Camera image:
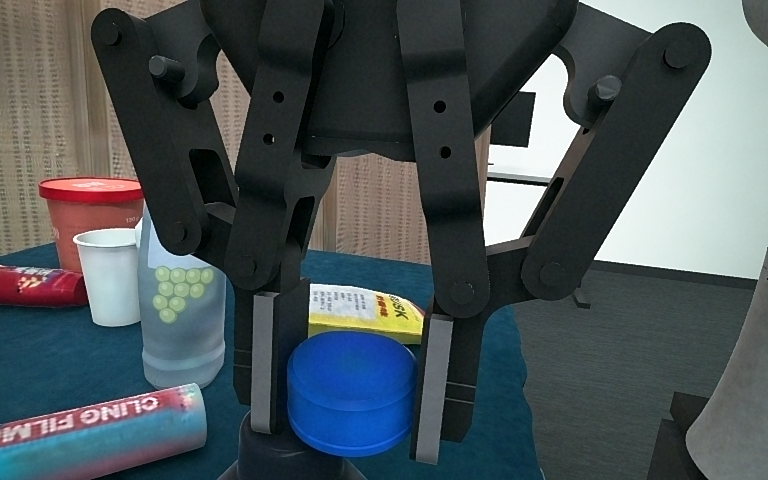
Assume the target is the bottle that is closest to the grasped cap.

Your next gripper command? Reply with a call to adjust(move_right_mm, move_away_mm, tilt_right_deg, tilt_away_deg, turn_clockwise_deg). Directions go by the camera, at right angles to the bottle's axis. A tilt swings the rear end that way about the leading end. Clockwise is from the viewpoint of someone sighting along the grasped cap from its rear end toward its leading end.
adjust(-15.9, 2.7, 3, 8, 0)

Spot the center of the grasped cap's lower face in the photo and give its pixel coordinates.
(353, 406)

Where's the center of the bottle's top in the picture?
(293, 420)

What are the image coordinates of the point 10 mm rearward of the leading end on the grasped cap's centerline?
(354, 376)

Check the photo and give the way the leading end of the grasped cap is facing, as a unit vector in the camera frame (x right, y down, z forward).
[-0.04, 0.93, 0.37]

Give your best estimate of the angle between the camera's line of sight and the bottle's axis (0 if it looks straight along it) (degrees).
55.3°

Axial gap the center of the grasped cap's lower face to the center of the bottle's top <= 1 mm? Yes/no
No

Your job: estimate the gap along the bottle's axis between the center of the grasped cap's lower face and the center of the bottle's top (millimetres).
6.2 mm

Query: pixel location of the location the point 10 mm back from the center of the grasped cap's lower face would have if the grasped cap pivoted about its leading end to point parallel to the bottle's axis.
(355, 373)

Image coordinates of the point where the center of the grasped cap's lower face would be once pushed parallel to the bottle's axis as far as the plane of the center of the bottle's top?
(351, 427)
